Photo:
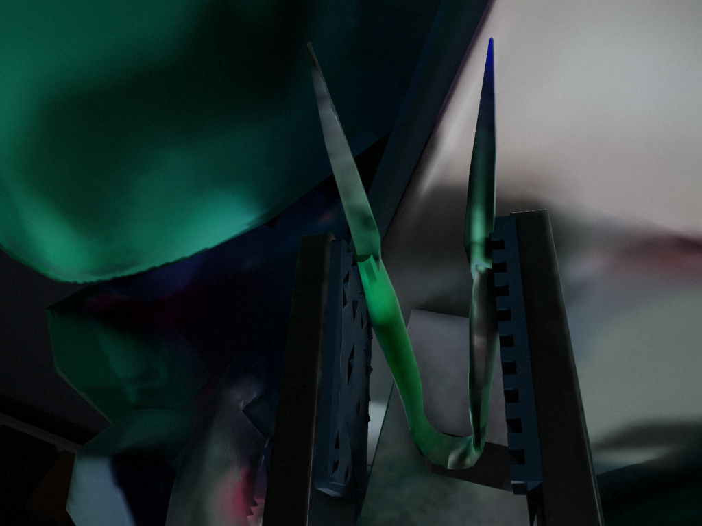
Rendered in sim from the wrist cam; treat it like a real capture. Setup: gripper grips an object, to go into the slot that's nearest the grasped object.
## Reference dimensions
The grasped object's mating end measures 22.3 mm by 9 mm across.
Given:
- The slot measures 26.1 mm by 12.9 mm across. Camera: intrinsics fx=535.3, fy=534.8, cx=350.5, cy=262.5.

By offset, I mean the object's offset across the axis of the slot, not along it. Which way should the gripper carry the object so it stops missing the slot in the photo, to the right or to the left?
It should carry it to the right.
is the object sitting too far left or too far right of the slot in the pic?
too far left
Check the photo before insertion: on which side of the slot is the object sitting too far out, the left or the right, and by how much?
The left, 6 mm
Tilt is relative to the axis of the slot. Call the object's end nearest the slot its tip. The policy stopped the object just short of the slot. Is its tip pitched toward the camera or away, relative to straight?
Its tip is pitched away from the camera.
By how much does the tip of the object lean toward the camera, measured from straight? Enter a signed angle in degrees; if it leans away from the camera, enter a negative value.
-3°
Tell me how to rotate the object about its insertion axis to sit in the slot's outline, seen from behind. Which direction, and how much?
Counterclockwise, 2 degrees
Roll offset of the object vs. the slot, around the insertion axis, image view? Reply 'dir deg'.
cw 2
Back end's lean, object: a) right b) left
b
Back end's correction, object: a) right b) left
a
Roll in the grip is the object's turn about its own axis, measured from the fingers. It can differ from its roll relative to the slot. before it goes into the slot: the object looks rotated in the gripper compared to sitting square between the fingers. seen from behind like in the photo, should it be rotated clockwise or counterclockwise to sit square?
counterclockwise
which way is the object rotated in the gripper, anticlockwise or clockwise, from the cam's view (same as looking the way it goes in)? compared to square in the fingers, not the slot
clockwise
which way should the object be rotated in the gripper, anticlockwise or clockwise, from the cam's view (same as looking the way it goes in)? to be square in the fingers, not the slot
anticlockwise
